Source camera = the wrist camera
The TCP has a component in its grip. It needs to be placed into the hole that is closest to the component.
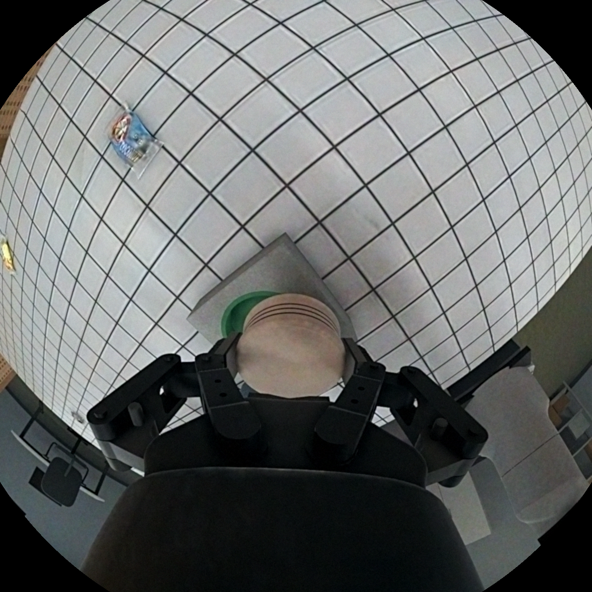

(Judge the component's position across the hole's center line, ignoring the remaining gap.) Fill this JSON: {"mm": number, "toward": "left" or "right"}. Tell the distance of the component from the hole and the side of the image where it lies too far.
{"mm": 18, "toward": "right"}
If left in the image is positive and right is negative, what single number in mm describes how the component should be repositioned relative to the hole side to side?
+18 mm
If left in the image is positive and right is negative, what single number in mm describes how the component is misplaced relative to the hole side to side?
-18 mm
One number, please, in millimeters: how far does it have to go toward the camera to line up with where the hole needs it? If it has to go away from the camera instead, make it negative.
-17 mm
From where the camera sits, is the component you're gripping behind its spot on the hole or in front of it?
In front
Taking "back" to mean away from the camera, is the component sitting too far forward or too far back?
too far forward
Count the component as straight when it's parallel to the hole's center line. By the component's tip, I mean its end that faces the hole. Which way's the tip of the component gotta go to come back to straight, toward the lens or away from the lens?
Away
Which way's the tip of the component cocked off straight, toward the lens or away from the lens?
Toward
